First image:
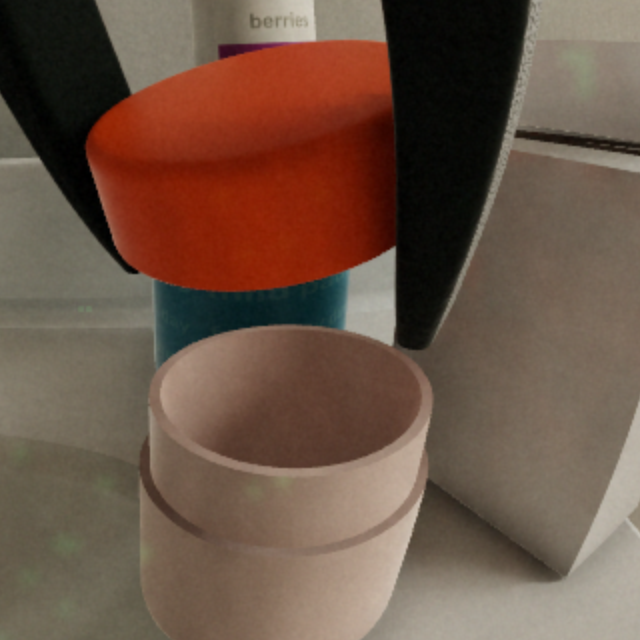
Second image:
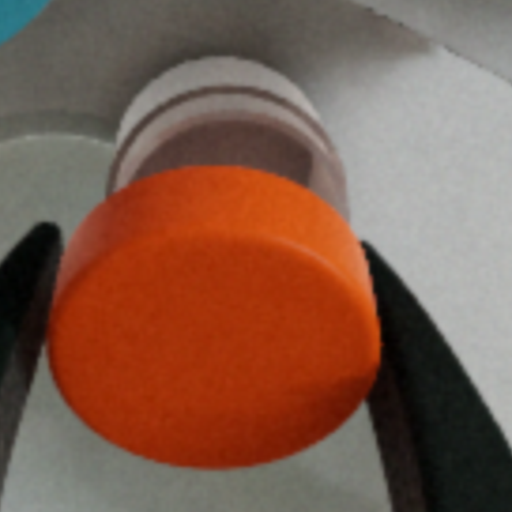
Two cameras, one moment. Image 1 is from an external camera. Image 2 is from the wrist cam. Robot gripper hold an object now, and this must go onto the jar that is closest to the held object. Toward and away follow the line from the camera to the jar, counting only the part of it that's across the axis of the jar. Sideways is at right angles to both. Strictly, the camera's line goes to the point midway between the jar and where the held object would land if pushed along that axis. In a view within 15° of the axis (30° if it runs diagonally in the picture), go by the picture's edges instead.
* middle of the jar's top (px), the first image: (292, 386)
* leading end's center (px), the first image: (276, 191)
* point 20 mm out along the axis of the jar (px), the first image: (298, 282)
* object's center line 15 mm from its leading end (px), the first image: (258, 105)
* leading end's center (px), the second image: (213, 296)
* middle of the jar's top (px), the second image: (230, 227)
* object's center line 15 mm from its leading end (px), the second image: (213, 355)
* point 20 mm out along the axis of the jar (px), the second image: (235, 264)
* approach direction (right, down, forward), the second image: [0.03, -0.44, 0.90]
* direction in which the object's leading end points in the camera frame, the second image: [0.06, -0.66, 0.74]
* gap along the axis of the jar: 34.6 mm
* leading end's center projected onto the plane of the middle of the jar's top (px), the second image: (208, 227)
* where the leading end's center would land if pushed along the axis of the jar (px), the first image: (270, 378)

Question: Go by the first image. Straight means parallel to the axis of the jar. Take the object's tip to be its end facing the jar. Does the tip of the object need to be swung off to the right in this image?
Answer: No.

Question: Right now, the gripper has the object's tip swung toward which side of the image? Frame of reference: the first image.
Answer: Right

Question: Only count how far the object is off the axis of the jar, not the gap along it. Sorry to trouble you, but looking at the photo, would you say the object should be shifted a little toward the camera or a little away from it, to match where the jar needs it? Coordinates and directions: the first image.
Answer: toward

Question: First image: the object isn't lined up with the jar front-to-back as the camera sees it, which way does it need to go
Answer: forward, toward the camera

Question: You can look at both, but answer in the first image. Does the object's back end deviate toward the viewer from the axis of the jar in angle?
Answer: yes

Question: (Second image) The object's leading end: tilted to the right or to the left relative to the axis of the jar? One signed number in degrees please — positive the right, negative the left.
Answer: 4

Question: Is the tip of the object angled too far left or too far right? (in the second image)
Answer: Too far right
